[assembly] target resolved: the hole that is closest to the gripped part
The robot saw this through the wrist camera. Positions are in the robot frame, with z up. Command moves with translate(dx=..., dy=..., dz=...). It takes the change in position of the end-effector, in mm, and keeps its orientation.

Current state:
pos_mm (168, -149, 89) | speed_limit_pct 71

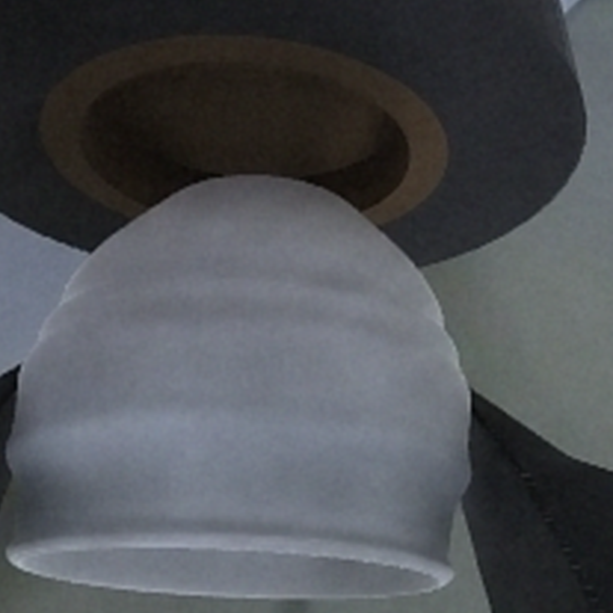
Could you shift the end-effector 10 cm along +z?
translate(dx=0, dy=0, dz=100)
